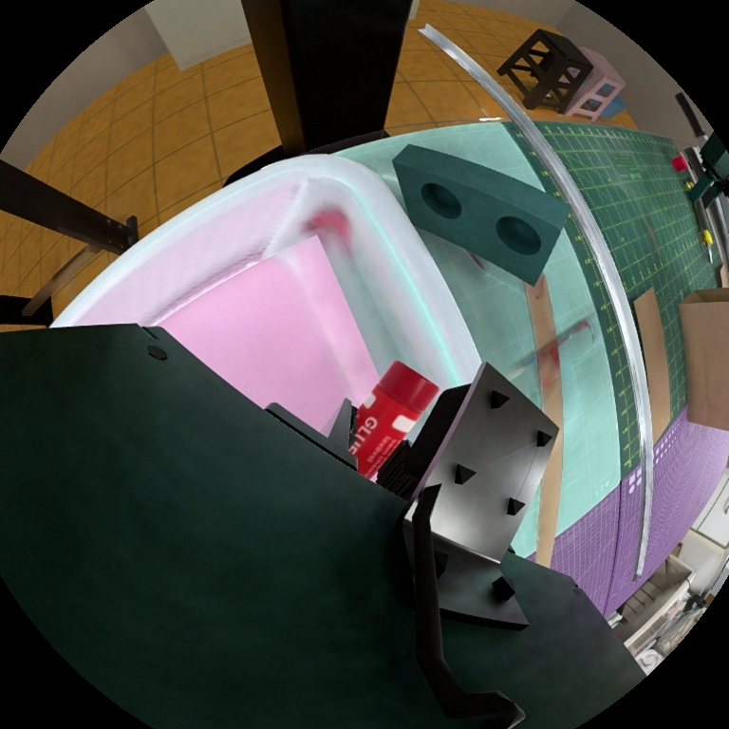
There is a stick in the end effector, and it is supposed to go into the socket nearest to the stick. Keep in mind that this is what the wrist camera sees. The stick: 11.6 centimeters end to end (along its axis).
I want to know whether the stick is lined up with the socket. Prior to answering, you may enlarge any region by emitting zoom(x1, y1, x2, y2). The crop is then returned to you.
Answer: zoom(310, 160, 660, 510)
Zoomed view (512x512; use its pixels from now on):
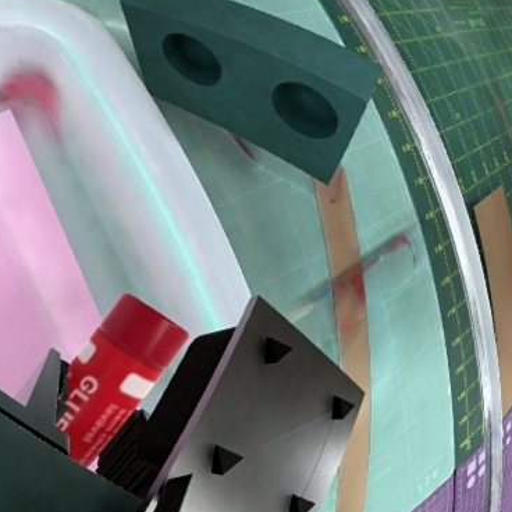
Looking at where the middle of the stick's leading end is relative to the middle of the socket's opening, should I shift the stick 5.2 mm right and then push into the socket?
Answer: No. Tilt the stick's tail end 3 degrees towards the camera, pivoting on its leading end. Then make that move, and push it straight in.
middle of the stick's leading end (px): [158, 312]
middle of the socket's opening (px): [304, 111]
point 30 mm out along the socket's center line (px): [272, 166]
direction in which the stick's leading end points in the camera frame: [0.55, -0.84, -0.06]
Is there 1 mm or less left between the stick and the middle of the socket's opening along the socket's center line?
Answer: no
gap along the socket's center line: 98.4 mm
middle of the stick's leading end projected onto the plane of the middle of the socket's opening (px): [292, 104]
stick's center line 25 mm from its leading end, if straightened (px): [115, 373]
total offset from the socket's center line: 5.3 mm
